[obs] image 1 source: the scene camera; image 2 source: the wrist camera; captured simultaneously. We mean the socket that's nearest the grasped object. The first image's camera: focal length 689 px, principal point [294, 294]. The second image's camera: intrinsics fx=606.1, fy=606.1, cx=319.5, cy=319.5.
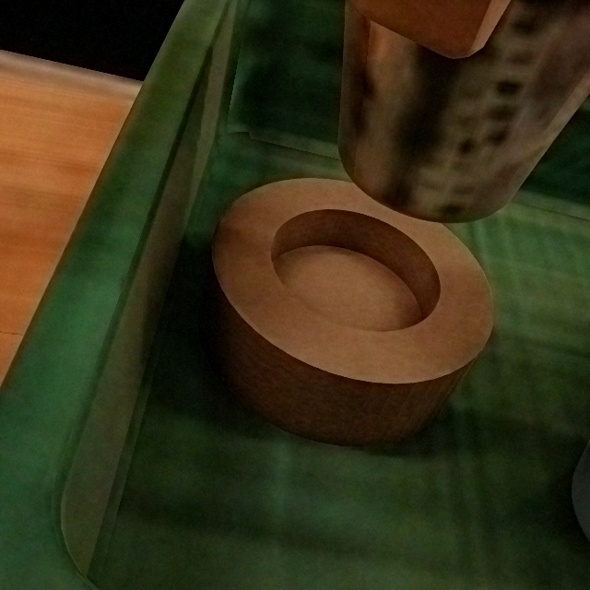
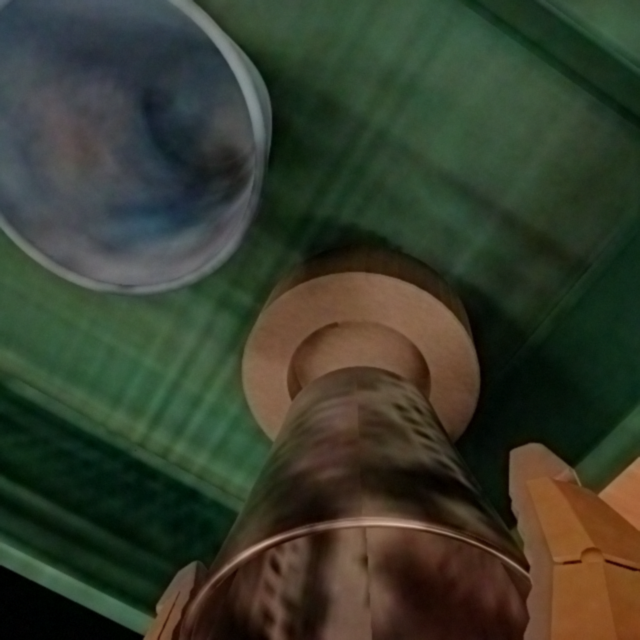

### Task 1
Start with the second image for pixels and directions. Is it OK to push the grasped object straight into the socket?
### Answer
Not yet. Swing the grasped object's rear end 5 deg left, pivoting on its leading end. Shift the grasped object 2.4 mm left and 13.2 mm away from the camera. Then guide it straight in.
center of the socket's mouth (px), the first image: [356, 265]
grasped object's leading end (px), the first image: [424, 167]
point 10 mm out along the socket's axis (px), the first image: [366, 241]
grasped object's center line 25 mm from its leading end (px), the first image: [456, 77]
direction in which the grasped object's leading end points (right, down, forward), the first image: [-0.15, 0.67, 0.73]
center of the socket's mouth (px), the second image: [357, 384]
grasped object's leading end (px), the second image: [360, 428]
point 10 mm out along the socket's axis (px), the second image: [356, 399]
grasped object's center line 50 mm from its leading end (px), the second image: [366, 557]
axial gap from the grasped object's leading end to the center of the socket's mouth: 46.4 mm
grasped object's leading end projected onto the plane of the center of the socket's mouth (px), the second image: [368, 355]
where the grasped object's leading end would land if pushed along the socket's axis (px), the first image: [368, 296]
